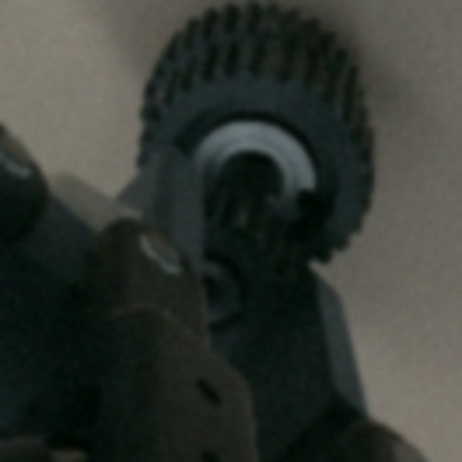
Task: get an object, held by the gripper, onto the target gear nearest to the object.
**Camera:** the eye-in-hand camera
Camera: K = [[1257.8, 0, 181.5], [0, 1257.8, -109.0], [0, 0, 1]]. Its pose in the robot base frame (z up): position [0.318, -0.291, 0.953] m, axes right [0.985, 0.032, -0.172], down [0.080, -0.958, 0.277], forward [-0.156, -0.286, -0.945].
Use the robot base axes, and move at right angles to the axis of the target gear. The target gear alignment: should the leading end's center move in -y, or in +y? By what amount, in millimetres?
10.1 mm +y
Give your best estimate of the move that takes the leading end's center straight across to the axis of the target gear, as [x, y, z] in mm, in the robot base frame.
[4.1, 10.1, 0.0]
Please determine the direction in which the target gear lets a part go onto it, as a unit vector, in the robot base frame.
[0.00, 0.00, -1.00]
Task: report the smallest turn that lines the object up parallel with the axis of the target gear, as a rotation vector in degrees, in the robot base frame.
[0, 0, 0]
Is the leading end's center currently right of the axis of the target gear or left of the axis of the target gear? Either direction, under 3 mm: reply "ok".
ok
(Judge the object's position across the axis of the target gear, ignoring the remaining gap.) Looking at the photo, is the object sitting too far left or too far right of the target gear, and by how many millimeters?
Too far left, 2.3 mm
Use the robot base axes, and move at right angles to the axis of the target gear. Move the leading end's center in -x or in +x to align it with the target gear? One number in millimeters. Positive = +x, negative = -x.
4.1
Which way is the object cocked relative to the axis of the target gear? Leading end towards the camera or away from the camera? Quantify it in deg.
0°
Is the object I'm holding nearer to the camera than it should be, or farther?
It's farther than it should be.
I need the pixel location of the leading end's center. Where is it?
(216,250)
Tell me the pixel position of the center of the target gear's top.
(252,178)
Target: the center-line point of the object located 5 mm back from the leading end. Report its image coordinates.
(210,271)
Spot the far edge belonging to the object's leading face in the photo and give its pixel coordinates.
(199,318)
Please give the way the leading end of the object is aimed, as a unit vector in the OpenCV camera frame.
[0.18, -0.28, 0.94]
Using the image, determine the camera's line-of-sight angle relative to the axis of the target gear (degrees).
30
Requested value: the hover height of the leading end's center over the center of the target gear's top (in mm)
2.8
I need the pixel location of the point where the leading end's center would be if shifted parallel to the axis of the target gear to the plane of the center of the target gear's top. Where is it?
(219,239)
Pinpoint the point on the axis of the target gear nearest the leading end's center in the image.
(249,188)
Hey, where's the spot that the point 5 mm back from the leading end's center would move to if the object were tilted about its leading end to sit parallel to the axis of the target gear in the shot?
(210,271)
